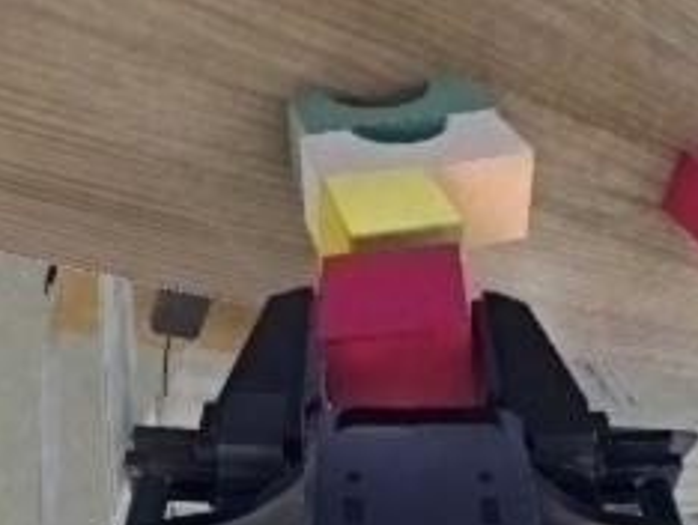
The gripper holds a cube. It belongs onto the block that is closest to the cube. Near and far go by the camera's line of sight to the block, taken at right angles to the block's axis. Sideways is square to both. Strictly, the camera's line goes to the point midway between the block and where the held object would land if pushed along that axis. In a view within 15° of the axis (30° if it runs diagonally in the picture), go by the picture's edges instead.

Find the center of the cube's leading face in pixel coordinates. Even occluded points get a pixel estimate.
[397, 298]

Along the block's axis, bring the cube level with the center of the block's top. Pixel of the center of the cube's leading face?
[388, 281]

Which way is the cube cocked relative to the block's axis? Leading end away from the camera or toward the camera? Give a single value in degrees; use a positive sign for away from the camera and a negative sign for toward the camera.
8

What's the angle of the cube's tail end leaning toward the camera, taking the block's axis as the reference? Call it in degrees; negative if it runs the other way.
8

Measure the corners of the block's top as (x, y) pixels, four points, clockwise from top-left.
[348, 236], [469, 220], [457, 320], [346, 338]

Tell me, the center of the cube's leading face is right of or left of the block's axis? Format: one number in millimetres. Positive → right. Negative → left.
-4

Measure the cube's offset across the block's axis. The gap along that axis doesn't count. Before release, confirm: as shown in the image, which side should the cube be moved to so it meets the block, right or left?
Right

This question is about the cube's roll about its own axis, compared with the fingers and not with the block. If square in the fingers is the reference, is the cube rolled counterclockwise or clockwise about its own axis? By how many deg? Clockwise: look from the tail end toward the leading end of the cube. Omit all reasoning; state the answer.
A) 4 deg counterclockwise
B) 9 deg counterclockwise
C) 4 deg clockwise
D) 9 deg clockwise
B

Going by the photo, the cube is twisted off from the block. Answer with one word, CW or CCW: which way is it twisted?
CCW

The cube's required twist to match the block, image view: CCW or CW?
CW

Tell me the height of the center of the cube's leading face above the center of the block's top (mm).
7 mm

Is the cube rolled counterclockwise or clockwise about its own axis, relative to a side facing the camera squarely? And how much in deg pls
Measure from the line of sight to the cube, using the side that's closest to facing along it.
counterclockwise, 6 deg

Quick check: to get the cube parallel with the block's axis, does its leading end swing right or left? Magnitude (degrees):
left, 16 deg

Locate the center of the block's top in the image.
[406, 281]

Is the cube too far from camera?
No

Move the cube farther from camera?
Yes
